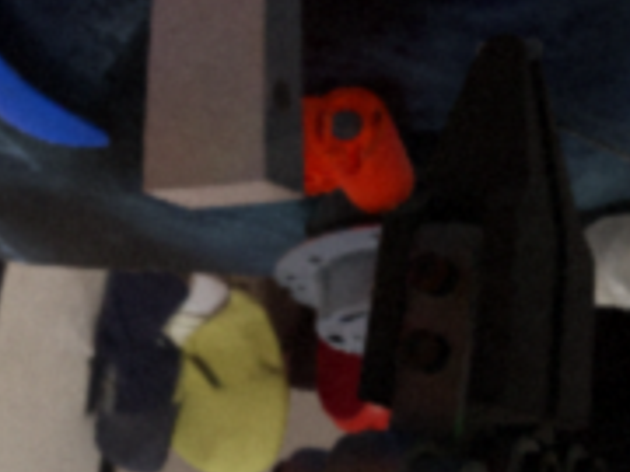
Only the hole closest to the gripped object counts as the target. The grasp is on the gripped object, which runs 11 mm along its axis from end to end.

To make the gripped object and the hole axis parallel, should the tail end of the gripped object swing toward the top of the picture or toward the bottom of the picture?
down
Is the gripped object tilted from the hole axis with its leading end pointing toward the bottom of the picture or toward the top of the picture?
down
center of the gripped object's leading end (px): (478, 64)
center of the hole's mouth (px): (282, 97)
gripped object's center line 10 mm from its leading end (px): (536, 47)
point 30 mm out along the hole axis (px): (450, 70)
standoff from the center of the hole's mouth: 3.43 cm
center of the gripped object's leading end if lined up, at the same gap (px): (476, 65)
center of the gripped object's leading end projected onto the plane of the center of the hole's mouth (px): (286, 95)
